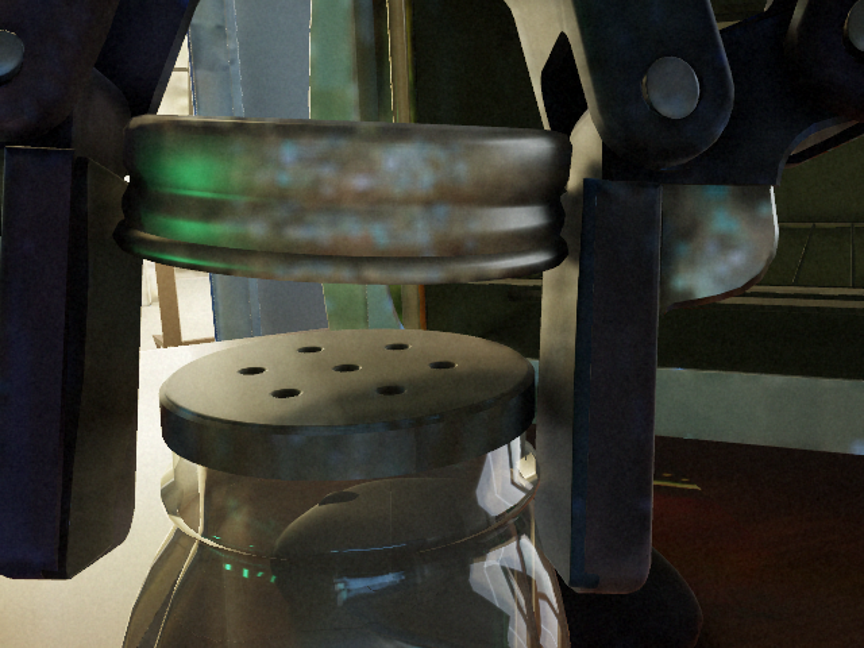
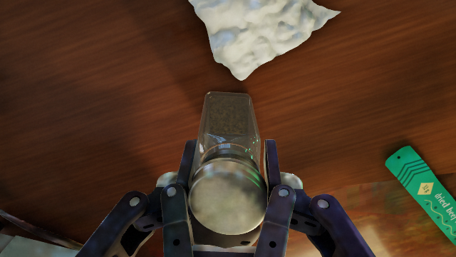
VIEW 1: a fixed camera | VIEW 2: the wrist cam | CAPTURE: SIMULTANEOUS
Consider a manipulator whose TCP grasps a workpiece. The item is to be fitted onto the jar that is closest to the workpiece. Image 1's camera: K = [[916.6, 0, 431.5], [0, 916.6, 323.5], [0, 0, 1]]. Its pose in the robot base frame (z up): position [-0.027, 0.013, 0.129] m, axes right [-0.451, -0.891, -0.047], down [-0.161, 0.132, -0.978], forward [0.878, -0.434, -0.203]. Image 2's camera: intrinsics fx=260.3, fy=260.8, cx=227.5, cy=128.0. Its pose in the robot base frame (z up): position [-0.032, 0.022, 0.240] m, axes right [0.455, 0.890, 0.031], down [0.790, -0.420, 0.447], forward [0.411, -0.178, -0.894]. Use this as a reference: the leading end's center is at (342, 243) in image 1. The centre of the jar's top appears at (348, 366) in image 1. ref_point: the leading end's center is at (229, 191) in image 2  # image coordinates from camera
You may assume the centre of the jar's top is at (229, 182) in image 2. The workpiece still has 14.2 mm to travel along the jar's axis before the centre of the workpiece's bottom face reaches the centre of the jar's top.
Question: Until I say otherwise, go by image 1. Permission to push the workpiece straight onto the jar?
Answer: Not yet. Tilt the workpiece's tail end 5° left, pivoting on its leading end. Move the workpiece 4.7 mm away from the camera. Then push it straight on.
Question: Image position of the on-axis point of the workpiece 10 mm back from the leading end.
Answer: (344, 144)
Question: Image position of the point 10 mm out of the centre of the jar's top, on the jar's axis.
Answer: (342, 277)
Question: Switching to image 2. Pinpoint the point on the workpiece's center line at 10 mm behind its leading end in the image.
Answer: (228, 202)
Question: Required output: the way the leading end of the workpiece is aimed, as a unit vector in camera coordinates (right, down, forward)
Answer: [0.05, -0.43, 0.90]
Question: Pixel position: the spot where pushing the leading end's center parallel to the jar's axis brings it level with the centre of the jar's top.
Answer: (228, 176)
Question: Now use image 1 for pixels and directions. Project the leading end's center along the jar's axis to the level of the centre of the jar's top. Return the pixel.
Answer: (351, 376)
